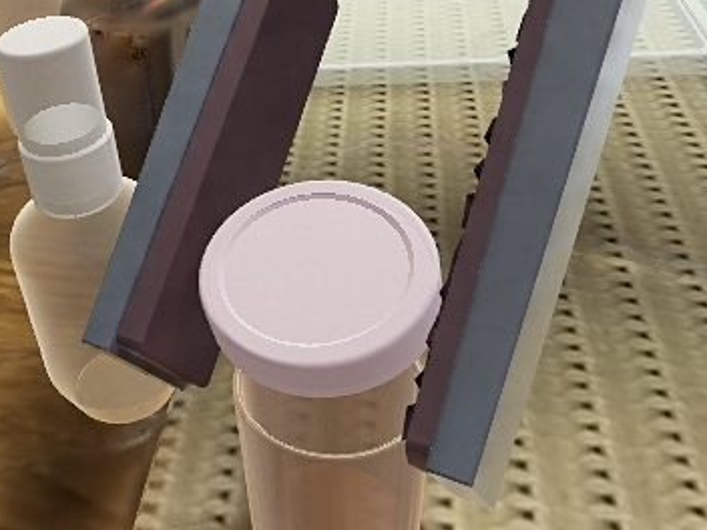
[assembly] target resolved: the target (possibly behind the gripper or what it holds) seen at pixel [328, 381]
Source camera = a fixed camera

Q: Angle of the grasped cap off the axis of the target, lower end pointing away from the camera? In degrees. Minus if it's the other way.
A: 13
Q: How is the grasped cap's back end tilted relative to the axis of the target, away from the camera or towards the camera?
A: towards
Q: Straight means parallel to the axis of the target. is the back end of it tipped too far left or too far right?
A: left
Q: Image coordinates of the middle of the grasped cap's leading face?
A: x=320, y=296
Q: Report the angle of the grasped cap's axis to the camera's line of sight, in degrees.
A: 35°
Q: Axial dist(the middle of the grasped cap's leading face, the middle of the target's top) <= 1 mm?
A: no
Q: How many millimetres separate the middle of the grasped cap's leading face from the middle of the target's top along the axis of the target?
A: 13 mm
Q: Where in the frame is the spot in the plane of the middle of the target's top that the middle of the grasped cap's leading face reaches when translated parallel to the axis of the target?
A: x=324, y=381
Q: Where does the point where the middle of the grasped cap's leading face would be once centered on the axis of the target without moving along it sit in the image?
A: x=324, y=296
